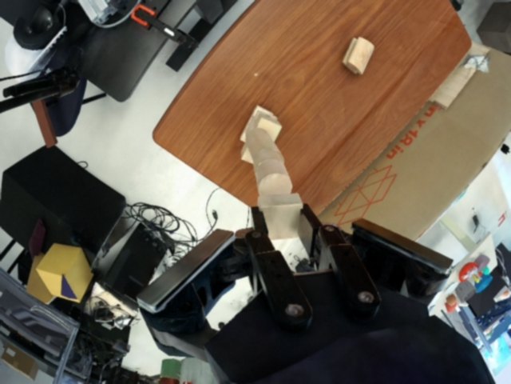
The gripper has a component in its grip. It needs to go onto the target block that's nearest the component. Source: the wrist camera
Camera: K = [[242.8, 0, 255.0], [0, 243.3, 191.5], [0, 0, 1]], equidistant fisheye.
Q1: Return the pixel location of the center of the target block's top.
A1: (275, 188)
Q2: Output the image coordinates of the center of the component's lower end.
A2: (277, 211)
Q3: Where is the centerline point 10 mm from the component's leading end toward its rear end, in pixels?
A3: (279, 219)
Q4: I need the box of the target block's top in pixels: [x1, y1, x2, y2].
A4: [258, 173, 292, 203]
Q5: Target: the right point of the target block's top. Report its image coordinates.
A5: (292, 184)
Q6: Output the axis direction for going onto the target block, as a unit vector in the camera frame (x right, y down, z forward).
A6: [-0.07, -0.49, 0.87]
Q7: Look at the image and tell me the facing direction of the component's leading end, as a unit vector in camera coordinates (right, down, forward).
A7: [-0.09, -0.51, 0.86]
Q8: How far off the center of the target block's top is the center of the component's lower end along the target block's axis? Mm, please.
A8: 28.6 mm
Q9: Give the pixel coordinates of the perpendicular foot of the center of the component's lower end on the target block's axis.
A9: (280, 207)
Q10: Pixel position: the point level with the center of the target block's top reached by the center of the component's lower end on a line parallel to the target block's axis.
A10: (272, 191)
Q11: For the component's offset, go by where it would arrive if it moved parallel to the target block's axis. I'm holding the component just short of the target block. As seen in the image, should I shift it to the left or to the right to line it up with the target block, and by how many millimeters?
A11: To the right, 2.9 mm
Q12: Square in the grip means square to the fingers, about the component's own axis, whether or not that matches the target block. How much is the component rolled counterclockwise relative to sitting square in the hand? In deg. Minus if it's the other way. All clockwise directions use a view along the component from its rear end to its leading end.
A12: +1
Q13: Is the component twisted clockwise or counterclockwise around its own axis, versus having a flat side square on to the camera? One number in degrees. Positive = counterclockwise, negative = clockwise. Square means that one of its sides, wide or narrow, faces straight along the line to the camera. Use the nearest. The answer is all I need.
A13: -14
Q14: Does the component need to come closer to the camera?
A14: Yes.
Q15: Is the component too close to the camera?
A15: No.
